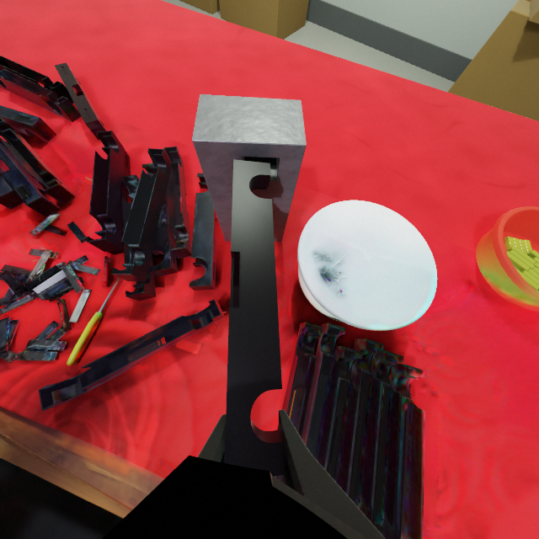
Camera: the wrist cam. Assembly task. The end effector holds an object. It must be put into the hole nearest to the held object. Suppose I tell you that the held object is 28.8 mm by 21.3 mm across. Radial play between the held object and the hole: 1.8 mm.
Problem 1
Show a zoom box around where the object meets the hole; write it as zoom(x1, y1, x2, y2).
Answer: zoom(170, 110, 350, 290)
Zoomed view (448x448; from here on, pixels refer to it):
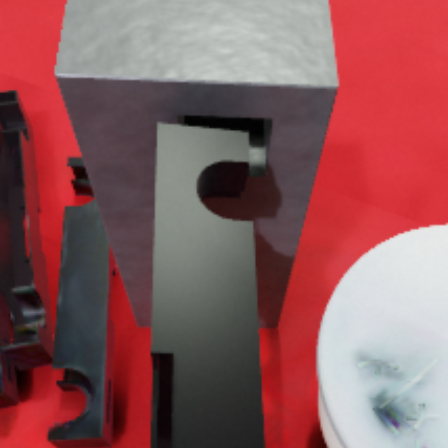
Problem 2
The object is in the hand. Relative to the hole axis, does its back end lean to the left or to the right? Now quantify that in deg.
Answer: Right, 1.3°
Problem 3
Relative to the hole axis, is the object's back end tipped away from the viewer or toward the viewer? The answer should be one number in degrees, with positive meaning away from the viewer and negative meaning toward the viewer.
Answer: 0.8
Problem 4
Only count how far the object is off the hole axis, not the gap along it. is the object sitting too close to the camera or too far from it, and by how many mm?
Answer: too close to the camera, 7.2 mm
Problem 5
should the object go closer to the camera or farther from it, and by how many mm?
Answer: farther from the camera, 7.2 mm
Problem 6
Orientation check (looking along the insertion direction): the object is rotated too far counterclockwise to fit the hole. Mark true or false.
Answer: False
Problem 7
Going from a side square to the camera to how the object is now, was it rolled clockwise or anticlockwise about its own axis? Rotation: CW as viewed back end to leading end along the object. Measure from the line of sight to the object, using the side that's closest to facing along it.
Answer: Clockwise
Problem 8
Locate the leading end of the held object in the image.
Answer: x=201, y=154
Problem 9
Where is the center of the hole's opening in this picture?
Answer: x=224, y=147
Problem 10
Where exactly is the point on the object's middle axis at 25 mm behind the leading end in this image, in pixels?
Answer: x=202, y=215
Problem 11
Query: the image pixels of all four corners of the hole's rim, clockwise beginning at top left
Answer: x=176, y=114, x=273, y=118, x=265, y=176, x=182, y=173
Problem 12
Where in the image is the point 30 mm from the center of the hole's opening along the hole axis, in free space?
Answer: x=224, y=215
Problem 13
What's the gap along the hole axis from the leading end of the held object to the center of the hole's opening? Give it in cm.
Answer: 1.14 cm
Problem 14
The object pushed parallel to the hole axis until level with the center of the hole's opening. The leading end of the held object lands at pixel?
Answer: x=201, y=129
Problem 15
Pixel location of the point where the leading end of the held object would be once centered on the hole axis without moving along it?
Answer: x=224, y=172
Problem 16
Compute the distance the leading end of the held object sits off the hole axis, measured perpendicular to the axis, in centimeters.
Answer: 1.08 cm
